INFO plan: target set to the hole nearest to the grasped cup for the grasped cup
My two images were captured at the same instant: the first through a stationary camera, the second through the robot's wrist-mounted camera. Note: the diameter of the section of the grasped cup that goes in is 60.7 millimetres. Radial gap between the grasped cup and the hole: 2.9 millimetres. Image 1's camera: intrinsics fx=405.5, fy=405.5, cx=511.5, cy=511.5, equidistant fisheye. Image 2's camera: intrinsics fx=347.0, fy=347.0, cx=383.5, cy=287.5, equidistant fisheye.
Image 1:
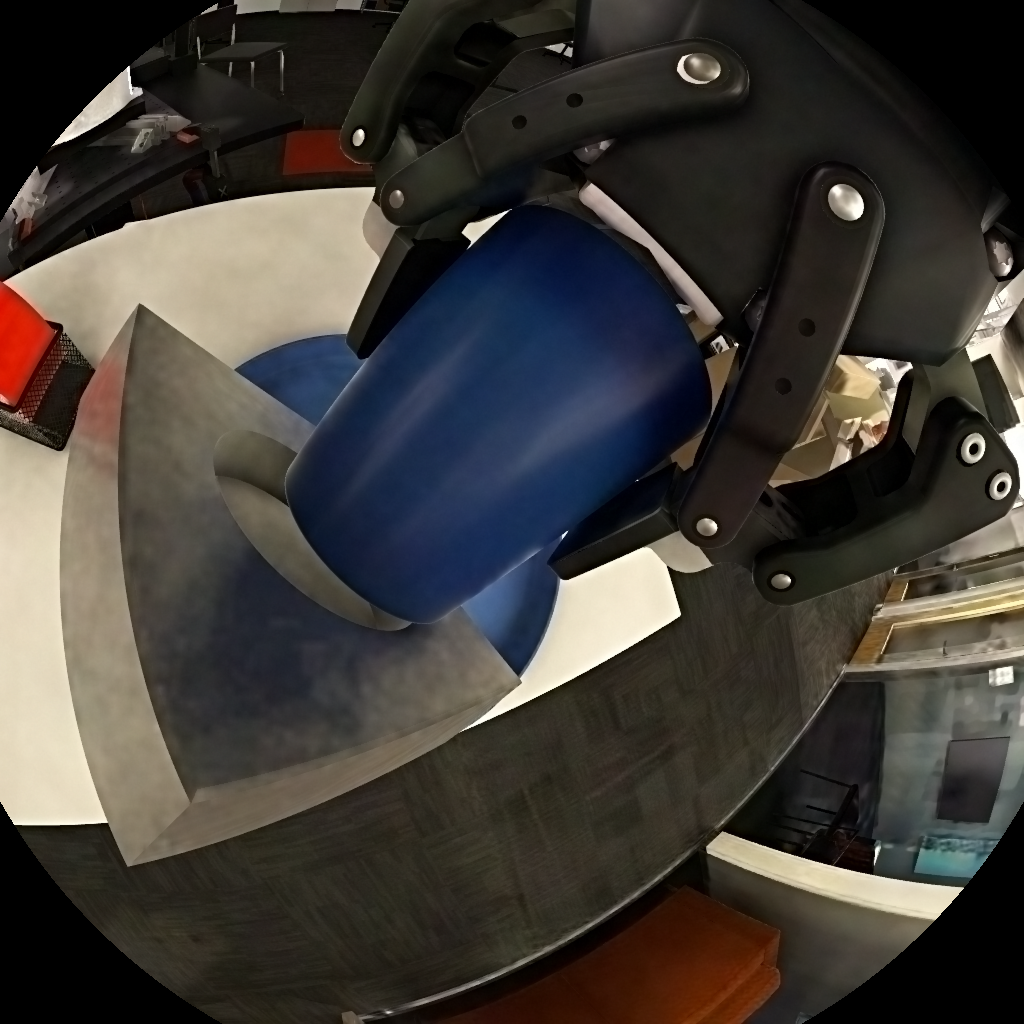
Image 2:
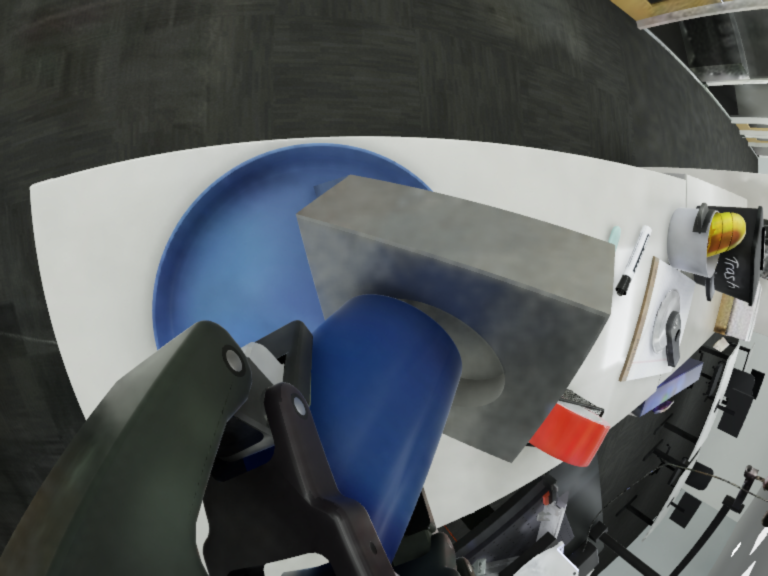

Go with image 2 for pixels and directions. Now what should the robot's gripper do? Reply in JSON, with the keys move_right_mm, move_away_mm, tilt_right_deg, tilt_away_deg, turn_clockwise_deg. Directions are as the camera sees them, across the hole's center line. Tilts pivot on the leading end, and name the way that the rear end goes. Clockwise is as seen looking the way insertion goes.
{"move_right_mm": 13.9, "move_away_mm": 0.3, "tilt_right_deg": -2, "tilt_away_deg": 2, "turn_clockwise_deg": 0}

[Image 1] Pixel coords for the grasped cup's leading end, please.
(367, 540)

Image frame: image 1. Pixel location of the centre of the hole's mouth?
(323, 522)

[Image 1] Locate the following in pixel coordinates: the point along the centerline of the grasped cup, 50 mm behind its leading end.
(505, 408)

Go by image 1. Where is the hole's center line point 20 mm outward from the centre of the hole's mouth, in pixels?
(376, 465)

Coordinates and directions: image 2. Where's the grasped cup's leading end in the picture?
(398, 345)

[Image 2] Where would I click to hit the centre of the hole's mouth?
(429, 359)

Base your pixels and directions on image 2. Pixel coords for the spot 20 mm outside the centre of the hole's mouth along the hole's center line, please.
(406, 396)

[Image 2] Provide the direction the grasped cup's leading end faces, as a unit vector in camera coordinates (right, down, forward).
[0.48, -0.61, 0.63]

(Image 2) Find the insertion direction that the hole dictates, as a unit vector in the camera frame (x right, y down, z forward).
[0.52, -0.62, 0.59]

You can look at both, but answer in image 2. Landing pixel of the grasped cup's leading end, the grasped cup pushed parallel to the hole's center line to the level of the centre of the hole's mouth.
(401, 341)

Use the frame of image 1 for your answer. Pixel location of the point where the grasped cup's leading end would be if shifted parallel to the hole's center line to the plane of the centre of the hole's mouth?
(361, 546)
